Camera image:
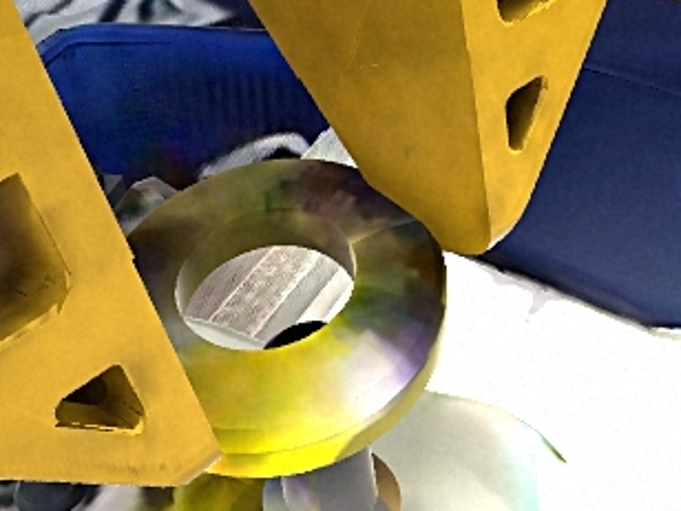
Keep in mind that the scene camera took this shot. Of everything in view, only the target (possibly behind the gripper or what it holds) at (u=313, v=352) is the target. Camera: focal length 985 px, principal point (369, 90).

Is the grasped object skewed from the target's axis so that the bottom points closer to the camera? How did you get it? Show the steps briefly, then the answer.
Bottom at (277, 311)
10 mm back along its center line: (262, 240)
If it were straight, that would be at (267, 233)
The difference has a component of 5.9 px closer to the camera
At about 6.72 px/mm, that's 5.9 / 6.72 = 0.9 mm
Its back end leans asin(0.9 / 10) = 5° that way, so its bottom points farther from the camera
=> No
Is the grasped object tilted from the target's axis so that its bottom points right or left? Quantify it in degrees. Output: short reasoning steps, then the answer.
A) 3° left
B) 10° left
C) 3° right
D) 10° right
Bottom at (277, 311)
10 mm back along its center line: (262, 240)
If it were straight, that would be at (267, 233)
The difference has a component of 5.3 px left
At about 10.63 px/mm, that's 5.3 / 10.63 = 0.5 mm
Its back end leans asin(0.5 / 10) = 3° that way, so its bottom points right
=> C
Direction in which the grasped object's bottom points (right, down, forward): [0.08, 0.80, 0.59]
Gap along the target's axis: 5.4 mm
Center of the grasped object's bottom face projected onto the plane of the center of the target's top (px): (281, 349)
